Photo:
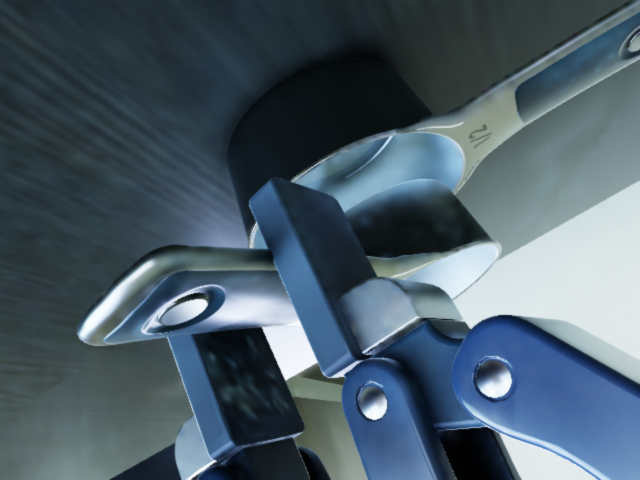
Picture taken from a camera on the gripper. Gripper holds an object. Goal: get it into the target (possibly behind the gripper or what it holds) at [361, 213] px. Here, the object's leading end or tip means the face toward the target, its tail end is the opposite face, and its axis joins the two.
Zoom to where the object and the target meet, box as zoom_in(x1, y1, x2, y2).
zoom_in(210, 20, 560, 370)
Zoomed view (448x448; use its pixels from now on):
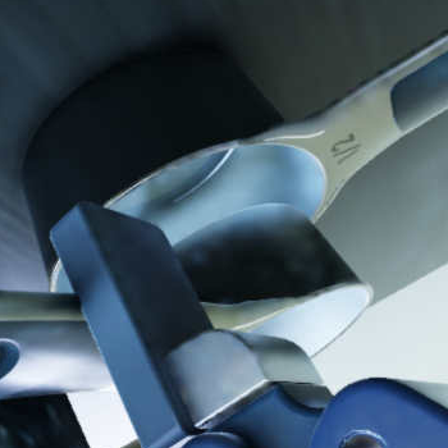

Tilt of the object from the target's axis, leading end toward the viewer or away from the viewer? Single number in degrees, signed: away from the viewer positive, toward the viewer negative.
-4

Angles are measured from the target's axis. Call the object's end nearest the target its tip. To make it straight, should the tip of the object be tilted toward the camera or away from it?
The tip should be tilted 4° away from the camera.

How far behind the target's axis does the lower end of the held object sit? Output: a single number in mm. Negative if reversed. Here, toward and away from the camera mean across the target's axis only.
5.4

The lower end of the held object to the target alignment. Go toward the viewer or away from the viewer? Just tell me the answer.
toward

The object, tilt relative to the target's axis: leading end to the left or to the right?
left

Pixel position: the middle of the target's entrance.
(193, 248)

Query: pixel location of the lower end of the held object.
(207, 272)

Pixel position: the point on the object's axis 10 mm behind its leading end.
(227, 305)

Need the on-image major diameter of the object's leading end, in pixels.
220 px

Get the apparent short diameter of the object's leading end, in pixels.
79 px

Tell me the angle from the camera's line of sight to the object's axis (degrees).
69°

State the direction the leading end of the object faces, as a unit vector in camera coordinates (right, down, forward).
[-0.46, -0.80, 0.39]

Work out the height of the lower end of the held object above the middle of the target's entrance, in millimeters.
4.8 mm

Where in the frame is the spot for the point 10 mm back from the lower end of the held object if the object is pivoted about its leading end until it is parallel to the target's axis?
(225, 305)

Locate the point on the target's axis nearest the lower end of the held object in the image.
(201, 264)

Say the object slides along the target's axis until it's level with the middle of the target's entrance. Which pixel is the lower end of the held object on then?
(198, 256)
